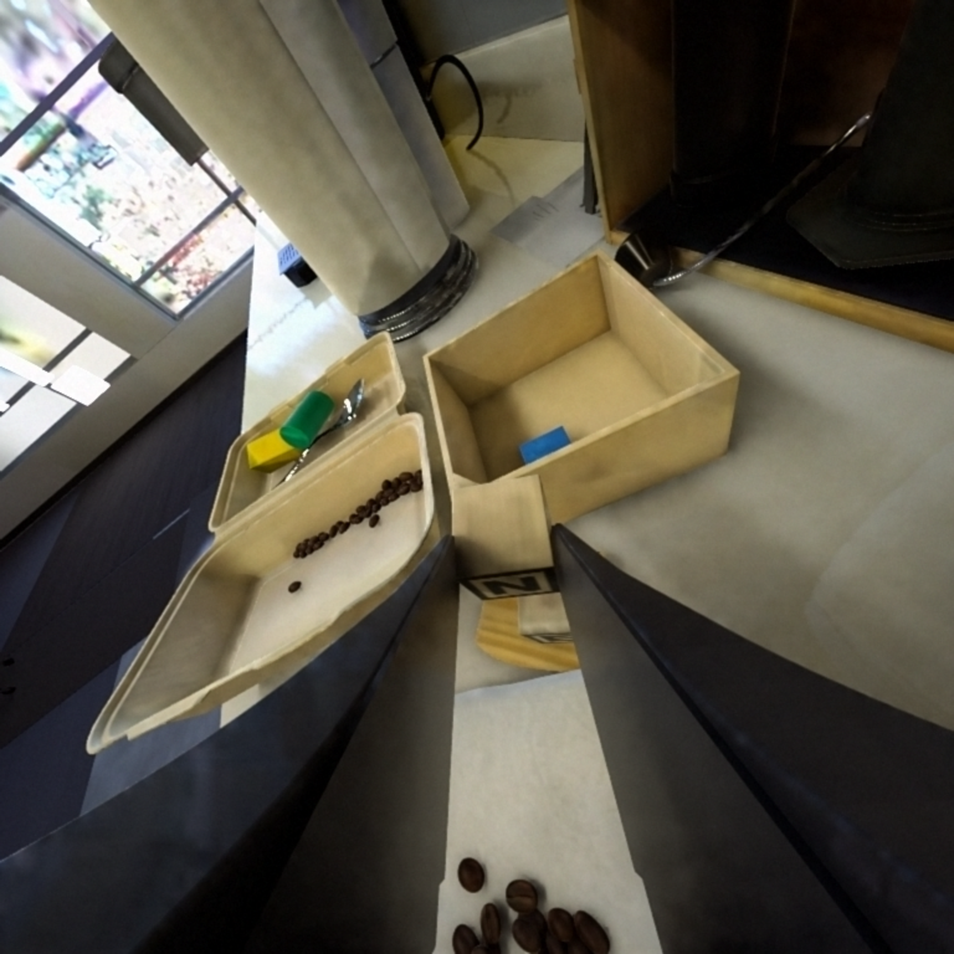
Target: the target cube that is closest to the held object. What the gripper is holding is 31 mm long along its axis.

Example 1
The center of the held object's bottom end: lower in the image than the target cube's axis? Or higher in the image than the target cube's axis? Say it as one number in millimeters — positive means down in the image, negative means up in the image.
-7.9
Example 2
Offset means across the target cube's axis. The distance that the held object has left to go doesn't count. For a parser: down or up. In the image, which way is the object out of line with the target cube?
up
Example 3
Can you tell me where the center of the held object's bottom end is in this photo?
(517, 555)
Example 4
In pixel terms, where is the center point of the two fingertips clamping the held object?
(499, 538)
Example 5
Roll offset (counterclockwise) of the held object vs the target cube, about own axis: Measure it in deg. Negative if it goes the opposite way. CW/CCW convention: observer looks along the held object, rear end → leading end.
+3
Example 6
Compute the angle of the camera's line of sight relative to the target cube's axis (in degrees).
20
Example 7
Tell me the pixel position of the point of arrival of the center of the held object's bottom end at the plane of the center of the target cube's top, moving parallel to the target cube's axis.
(544, 578)
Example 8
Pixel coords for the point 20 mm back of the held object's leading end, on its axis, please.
(506, 536)
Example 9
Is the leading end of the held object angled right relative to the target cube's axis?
No
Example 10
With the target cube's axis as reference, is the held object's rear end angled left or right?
Right
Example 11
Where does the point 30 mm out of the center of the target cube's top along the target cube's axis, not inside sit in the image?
(524, 579)
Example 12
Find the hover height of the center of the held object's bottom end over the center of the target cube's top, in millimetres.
33.2
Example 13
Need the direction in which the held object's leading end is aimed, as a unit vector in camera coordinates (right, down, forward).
[0.27, 0.50, 0.82]
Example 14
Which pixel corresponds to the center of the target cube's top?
(548, 596)
